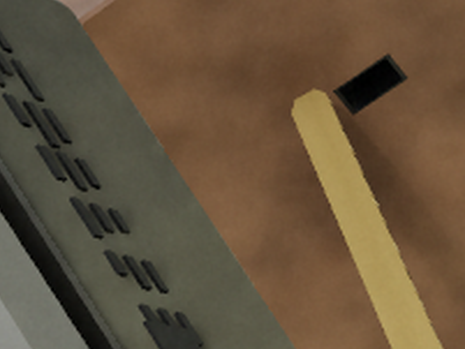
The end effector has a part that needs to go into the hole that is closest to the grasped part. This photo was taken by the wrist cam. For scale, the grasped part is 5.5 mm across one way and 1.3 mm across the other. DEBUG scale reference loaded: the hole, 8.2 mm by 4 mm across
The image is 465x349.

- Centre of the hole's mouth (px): [370, 84]
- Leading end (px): [306, 97]
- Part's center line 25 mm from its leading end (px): [354, 206]
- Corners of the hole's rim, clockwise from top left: [338, 90], [385, 57], [403, 79], [355, 111]
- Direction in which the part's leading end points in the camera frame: [-0.31, -0.68, 0.66]
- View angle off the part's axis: 37.5°
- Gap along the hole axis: 2.3 mm
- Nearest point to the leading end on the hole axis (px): [371, 92]
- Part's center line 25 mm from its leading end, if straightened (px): [307, 183]
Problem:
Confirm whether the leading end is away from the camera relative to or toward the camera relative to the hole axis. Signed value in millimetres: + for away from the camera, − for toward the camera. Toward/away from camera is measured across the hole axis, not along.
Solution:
0.6
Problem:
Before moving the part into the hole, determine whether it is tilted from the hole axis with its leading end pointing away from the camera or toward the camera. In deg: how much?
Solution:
9.6° toward
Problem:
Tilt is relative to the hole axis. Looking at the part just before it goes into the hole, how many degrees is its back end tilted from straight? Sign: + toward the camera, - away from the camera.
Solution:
-9.6°
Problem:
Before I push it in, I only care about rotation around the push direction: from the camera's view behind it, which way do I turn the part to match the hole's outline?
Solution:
Counterclockwise
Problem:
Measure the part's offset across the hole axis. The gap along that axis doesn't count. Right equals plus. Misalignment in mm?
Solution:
-8.9 mm
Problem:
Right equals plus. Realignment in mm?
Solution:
8.9 mm
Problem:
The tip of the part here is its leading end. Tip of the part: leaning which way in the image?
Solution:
Left
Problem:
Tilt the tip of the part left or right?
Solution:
Right
